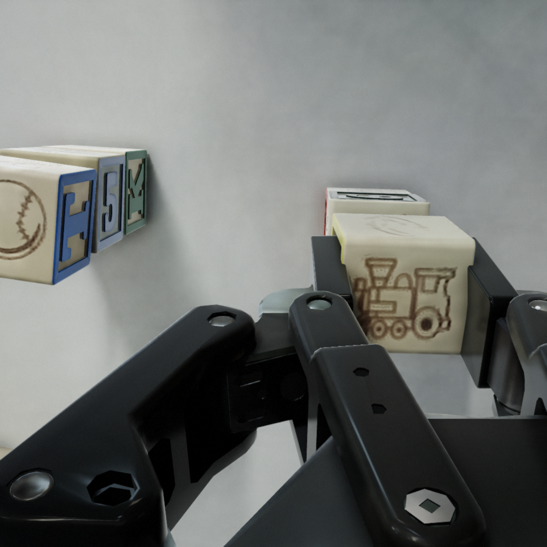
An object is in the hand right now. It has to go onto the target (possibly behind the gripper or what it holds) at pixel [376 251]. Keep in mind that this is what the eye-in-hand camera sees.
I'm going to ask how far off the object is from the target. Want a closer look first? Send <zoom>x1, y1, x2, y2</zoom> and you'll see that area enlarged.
<zoom>280, 140, 470, 330</zoom>
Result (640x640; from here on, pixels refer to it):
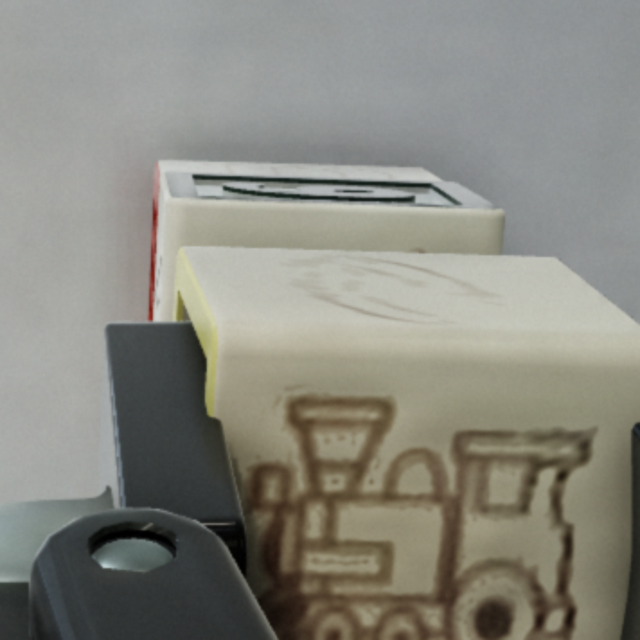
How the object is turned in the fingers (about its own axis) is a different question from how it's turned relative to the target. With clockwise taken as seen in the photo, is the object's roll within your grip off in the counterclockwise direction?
No
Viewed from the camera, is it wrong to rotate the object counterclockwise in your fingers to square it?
No
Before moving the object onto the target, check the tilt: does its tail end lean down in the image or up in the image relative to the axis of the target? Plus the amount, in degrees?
4.6° down
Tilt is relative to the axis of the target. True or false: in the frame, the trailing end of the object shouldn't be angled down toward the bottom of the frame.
True
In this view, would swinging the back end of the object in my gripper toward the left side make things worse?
No
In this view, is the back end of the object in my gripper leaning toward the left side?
No
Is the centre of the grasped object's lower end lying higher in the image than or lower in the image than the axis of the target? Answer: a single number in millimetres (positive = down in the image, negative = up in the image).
+0.2
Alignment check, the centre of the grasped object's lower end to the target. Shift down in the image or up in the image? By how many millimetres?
0.2 mm up
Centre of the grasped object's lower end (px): (352, 420)
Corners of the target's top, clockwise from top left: (166, 195), (509, 208), (481, 548), (149, 532)
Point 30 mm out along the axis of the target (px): (362, 441)
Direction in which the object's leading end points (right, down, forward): [0.00, -0.28, 0.96]
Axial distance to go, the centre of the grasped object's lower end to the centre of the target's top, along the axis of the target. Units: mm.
Unclear when looking along the axis: probably 16 to 37 mm. A look from the side would settle it.
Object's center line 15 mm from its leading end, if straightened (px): (373, 459)
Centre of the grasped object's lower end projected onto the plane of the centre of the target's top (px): (328, 376)
